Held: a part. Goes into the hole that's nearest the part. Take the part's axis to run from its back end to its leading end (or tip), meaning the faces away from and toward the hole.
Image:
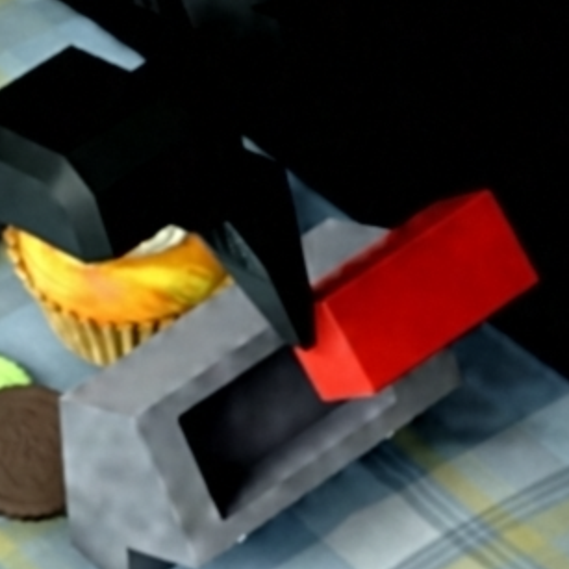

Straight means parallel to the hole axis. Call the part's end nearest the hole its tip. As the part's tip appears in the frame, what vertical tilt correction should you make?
Tip tilted up
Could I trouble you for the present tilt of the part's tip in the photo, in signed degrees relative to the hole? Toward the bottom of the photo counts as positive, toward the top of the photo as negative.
+9°
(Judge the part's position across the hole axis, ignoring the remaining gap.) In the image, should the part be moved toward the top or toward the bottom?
Bottom
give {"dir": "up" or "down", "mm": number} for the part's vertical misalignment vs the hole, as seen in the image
{"dir": "up", "mm": 34}
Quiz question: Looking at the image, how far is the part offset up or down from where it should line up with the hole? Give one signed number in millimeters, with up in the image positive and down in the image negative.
+34 mm
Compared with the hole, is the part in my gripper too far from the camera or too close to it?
It's too far from the camera.
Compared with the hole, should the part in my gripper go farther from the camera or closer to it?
It should go closer to the camera.
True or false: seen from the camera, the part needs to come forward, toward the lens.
True
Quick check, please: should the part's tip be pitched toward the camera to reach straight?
Yes
